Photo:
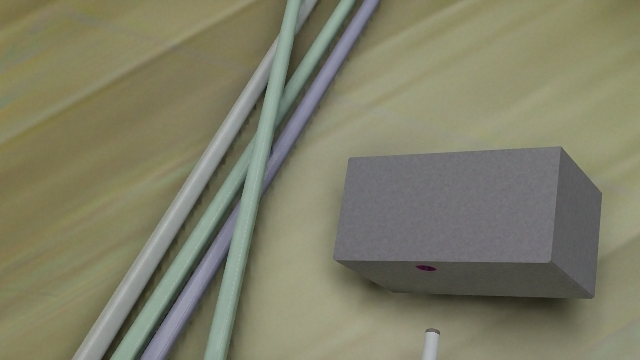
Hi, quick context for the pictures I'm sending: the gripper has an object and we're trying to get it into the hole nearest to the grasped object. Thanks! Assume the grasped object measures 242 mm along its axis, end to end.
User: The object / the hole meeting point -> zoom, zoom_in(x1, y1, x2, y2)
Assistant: zoom_in(370, 240, 480, 350)
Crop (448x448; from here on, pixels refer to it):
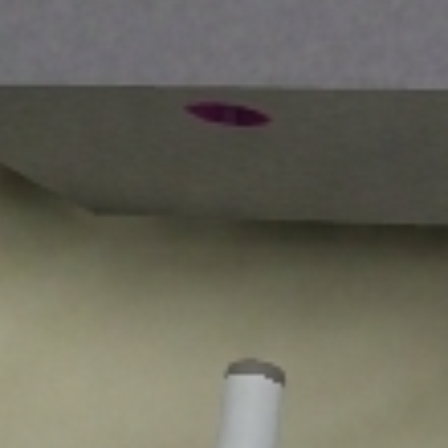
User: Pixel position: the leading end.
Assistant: (256, 369)
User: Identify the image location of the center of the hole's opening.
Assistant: (228, 114)
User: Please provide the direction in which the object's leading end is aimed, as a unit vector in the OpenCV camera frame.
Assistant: [0.17, -0.86, 0.47]
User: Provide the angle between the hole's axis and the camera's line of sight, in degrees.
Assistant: 76
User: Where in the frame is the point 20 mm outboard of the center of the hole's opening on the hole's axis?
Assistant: (191, 402)
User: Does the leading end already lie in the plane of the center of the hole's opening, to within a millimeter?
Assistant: No
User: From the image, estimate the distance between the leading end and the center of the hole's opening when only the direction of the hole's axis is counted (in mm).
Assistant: 17.1
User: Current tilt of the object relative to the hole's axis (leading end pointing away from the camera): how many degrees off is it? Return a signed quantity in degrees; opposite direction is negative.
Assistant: +11
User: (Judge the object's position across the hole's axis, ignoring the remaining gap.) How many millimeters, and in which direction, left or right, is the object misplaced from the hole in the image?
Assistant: 4.0 mm, right
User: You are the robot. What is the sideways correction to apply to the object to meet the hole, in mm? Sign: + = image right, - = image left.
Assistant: -4.0 mm
